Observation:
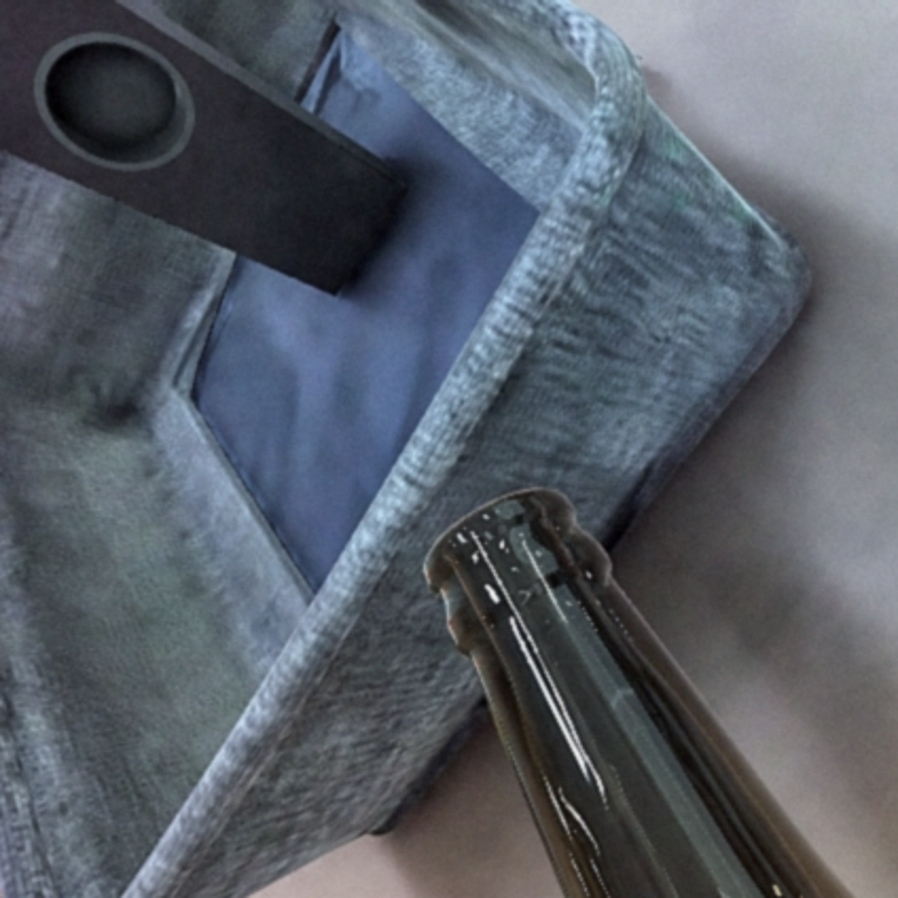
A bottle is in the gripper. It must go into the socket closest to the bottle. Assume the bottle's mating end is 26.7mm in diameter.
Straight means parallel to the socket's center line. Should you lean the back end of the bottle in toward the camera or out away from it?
toward

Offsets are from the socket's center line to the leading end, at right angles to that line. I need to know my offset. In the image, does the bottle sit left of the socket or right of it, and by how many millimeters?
Right of it, 19 mm

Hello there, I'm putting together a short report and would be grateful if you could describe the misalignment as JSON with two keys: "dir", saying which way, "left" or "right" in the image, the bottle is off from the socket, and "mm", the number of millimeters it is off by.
{"dir": "right", "mm": 19}

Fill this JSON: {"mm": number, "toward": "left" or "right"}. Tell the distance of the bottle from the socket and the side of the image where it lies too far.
{"mm": 19, "toward": "right"}

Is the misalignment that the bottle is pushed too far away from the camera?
Yes

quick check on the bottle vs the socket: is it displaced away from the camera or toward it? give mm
away from the camera, 5 mm
